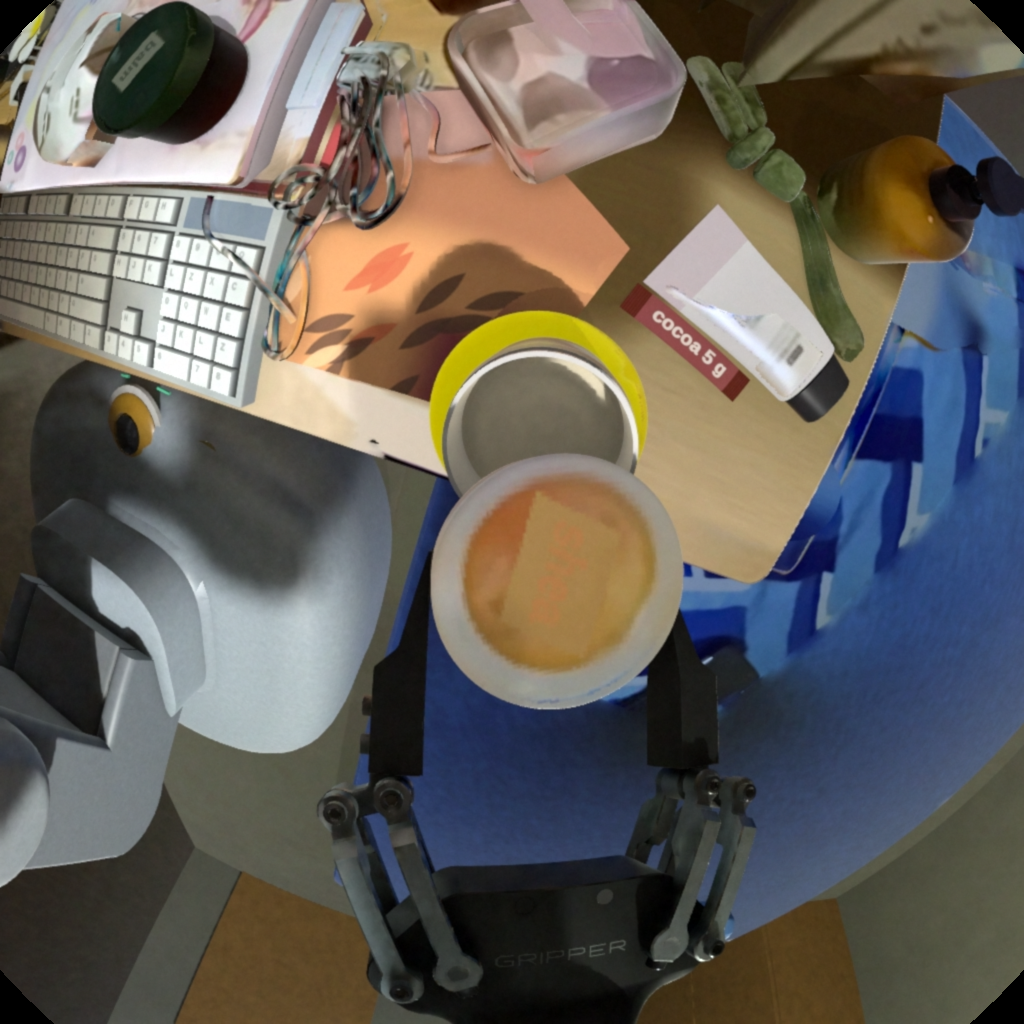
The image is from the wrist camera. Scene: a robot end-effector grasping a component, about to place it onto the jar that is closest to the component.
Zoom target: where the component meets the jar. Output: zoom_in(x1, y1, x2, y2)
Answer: zoom_in(350, 320, 850, 820)
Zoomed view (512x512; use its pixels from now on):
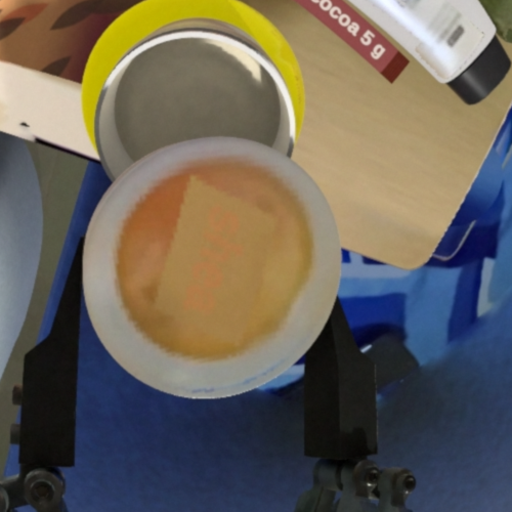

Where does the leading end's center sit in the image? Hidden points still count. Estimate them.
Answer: [207, 263]

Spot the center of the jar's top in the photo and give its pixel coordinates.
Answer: [193, 133]

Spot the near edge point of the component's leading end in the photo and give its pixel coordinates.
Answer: [205, 139]

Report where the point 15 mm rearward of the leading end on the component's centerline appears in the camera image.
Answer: [222, 275]

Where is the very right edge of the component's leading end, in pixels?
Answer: [316, 266]

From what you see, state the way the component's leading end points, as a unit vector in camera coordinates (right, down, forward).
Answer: [-0.18, -0.07, 0.98]

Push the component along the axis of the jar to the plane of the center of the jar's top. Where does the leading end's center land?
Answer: [209, 222]

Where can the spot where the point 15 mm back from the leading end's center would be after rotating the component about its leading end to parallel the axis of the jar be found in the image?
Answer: [205, 294]

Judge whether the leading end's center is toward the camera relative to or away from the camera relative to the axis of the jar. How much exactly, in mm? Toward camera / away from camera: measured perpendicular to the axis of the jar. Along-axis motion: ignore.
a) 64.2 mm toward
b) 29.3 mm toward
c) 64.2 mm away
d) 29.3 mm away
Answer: d

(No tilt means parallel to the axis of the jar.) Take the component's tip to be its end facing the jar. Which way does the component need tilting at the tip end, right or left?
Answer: Right

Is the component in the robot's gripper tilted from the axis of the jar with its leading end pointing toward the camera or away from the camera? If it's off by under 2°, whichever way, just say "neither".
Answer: Away

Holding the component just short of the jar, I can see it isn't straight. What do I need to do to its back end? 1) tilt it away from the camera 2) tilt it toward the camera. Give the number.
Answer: 1
